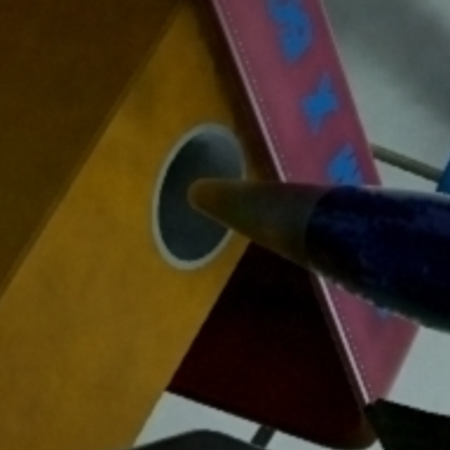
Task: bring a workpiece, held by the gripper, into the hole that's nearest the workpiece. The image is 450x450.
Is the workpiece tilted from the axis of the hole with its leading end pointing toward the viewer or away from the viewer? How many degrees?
9° away

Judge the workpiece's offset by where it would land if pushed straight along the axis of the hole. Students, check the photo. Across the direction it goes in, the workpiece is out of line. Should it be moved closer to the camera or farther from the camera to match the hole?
Farther

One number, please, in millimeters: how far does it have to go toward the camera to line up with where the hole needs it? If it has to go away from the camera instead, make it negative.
-9.0 mm
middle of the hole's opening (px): [200, 196]
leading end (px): [195, 192]
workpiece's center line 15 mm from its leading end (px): [307, 224]
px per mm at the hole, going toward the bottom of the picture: 9.8
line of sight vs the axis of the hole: 54°
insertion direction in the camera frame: [-0.82, -0.22, 0.52]
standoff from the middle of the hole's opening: 5.9 mm
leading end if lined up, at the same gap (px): [246, 209]
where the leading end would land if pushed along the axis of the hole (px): [149, 180]
